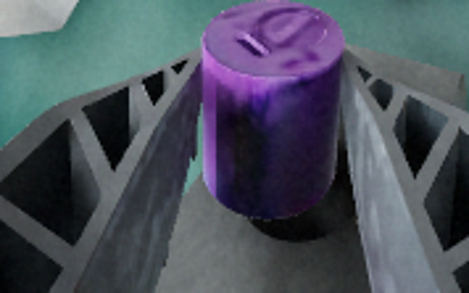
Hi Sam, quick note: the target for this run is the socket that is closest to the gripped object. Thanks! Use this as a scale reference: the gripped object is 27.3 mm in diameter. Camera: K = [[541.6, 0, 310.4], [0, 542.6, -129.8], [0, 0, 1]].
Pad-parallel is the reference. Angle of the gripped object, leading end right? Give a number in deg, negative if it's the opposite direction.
0.1
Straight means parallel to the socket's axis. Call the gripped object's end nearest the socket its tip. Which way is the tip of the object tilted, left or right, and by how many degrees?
Left, 12.7 degrees
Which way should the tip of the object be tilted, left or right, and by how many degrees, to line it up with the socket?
Right, 12.7 degrees
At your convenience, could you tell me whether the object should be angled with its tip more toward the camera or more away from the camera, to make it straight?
Away
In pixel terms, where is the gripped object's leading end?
(269, 162)
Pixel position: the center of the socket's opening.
(304, 170)
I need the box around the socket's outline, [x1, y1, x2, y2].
[235, 112, 373, 241]
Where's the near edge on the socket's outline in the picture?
(321, 238)
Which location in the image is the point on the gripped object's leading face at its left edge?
(202, 171)
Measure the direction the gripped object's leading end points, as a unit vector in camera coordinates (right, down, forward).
[-0.05, 0.97, 0.25]
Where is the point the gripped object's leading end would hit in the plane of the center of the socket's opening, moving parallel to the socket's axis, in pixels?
(273, 175)
